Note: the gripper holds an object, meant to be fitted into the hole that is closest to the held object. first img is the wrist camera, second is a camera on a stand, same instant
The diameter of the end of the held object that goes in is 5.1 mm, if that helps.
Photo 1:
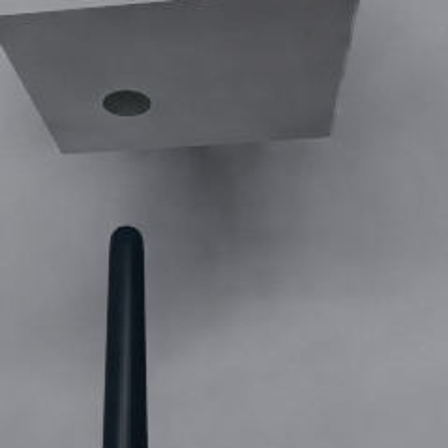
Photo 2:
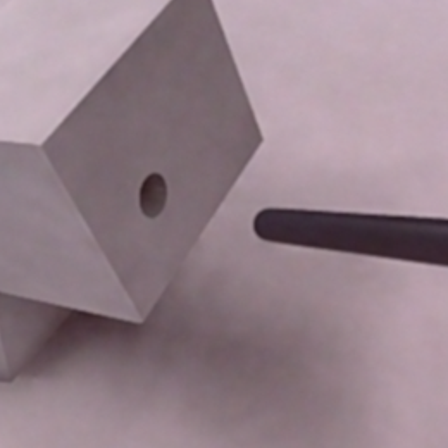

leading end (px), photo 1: [126, 227]
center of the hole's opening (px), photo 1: [126, 103]
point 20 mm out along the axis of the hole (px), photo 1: [126, 252]
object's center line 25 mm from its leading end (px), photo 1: [125, 417]
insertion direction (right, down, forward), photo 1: [-0.01, -0.99, 0.14]
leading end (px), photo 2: [256, 223]
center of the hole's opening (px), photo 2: [153, 195]
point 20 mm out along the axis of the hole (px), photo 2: [280, 211]
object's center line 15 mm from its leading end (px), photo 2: [362, 234]
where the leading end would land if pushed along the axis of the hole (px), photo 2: [158, 210]
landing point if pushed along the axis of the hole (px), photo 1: [126, 113]
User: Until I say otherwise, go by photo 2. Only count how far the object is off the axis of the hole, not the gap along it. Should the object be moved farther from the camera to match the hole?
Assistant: No
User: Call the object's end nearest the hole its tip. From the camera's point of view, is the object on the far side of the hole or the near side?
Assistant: The far side
